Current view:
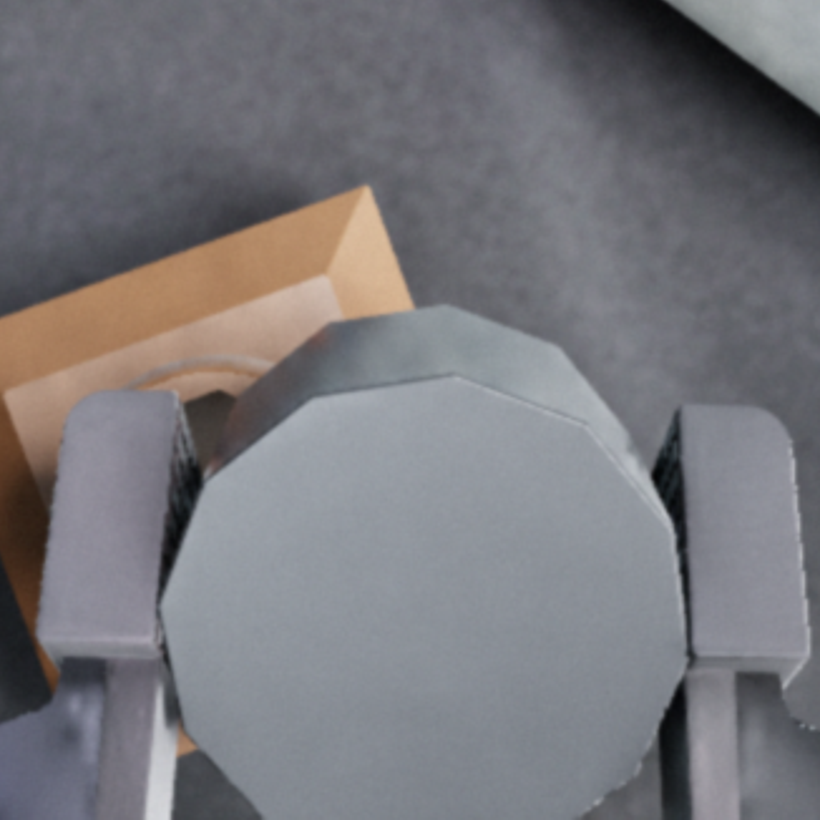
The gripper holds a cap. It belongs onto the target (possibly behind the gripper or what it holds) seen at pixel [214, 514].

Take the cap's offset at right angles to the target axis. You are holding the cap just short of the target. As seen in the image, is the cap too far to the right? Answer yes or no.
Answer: Yes
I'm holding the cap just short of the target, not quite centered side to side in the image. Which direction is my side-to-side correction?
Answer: Leftward.
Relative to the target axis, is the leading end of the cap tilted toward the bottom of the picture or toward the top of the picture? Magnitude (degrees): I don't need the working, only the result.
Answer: Up, 13°
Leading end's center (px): [422, 521]
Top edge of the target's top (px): [214, 362]
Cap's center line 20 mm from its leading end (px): [424, 621]
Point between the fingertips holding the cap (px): [424, 489]
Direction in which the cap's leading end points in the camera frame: [0.00, -0.24, 0.97]
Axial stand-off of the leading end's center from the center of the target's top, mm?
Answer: Unclear when looking along the axis: roughly 1 to 15 mm. A side view would settle it.
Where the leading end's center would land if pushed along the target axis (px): [416, 512]
